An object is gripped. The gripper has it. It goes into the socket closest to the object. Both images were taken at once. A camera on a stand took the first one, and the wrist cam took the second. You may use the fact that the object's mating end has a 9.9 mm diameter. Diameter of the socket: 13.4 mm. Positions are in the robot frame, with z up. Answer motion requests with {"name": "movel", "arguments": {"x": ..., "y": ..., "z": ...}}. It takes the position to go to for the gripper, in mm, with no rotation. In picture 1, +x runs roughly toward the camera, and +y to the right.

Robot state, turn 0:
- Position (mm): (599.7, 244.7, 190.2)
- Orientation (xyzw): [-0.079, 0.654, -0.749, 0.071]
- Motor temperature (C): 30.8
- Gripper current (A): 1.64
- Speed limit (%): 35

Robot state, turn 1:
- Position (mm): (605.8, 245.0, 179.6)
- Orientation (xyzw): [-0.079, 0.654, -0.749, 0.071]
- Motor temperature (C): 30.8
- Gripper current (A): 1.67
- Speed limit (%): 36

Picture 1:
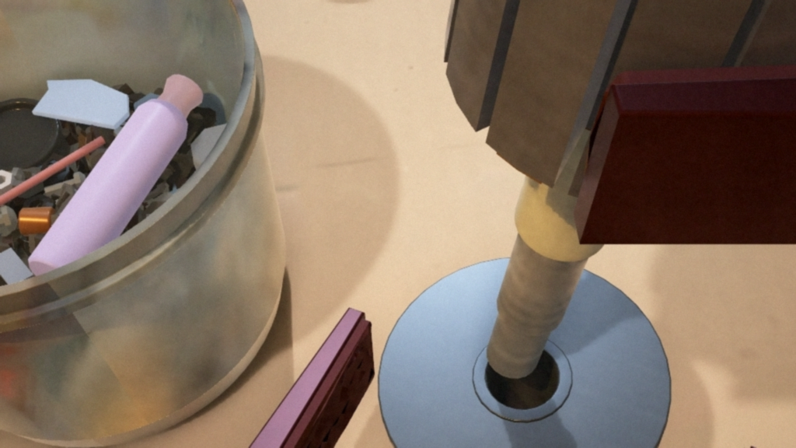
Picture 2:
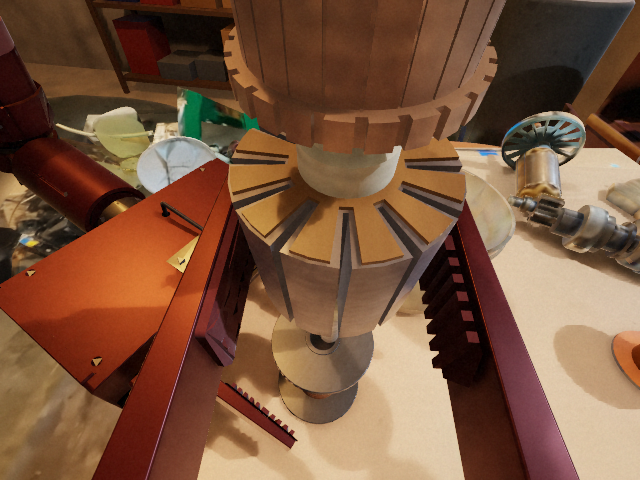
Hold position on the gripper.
{"name": "movel", "arguments": {"x": 605.8, "y": 245.0, "z": 179.6}}
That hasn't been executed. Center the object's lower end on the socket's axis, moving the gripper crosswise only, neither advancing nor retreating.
{"name": "movel", "arguments": {"x": 608.7, "y": 247.2, "z": 179.6}}
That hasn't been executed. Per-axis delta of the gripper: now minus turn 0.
(6.1, 0.3, -10.6)
